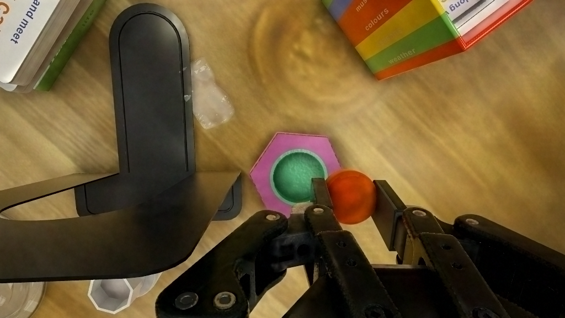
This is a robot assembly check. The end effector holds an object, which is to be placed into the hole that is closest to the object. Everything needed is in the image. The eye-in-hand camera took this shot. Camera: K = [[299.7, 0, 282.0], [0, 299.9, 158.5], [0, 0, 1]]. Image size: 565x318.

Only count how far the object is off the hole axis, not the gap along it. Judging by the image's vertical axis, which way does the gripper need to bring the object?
Up

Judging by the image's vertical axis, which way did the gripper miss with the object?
Down

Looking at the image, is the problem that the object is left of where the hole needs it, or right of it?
It's right of it.

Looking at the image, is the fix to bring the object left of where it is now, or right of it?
The fix is to bring it left.

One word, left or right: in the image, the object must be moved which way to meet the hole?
left
